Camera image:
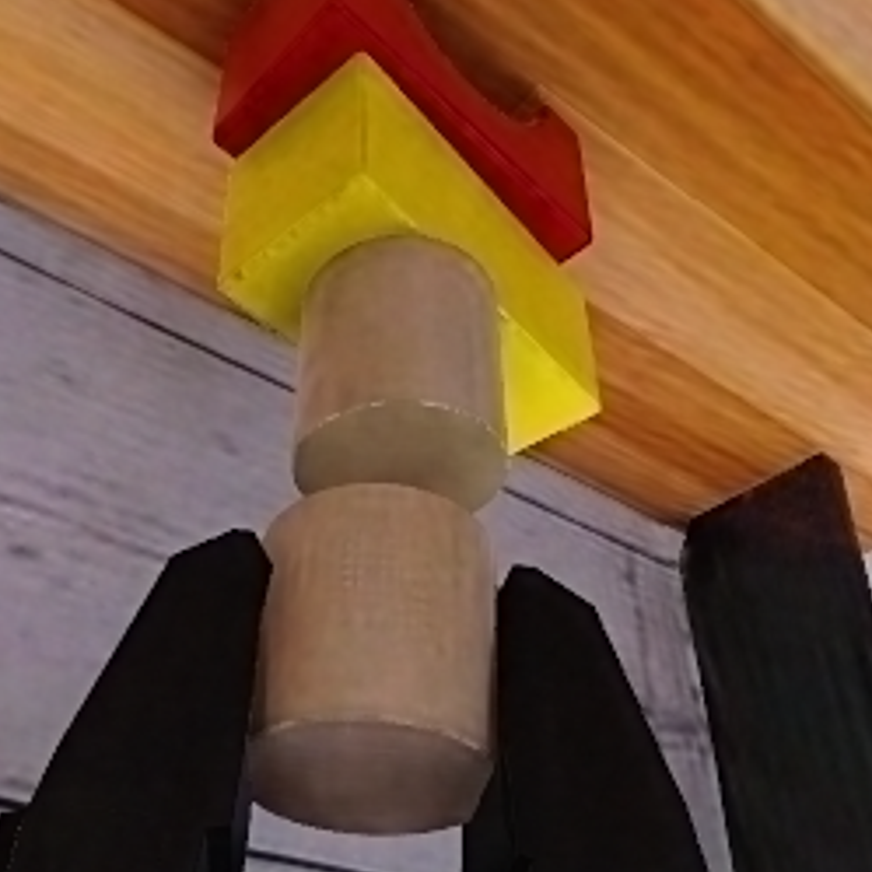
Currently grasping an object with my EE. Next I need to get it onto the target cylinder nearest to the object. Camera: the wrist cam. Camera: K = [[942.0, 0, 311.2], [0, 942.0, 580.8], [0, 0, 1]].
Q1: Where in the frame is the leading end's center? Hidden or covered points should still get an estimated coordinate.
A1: (377, 559)
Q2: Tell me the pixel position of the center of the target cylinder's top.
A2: (399, 474)
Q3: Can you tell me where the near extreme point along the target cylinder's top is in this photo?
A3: (400, 401)
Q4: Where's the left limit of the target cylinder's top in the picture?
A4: (290, 474)
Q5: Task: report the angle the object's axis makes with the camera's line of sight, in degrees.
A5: 52°
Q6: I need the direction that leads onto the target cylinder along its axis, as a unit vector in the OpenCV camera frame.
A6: [0.04, -0.86, 0.50]
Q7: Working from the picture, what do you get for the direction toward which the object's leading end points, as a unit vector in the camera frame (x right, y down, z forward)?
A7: [0.08, -0.80, 0.59]
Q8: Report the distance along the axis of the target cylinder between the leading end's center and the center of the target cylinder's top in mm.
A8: 13 mm
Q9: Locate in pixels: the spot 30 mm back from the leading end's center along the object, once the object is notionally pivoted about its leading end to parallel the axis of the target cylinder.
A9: (374, 796)
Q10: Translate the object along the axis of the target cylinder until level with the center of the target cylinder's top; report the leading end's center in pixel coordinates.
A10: (378, 474)
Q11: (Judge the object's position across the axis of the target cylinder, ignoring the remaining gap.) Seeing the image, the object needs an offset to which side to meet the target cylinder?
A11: The right
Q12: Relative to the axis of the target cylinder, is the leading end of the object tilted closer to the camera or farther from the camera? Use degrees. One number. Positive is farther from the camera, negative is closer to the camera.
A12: 6
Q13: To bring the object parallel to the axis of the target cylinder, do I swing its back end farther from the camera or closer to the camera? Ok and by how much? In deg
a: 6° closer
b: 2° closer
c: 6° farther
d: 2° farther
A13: c
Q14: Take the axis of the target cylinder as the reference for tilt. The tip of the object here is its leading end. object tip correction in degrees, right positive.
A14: -2
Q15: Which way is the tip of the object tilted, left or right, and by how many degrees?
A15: Right, 2 degrees
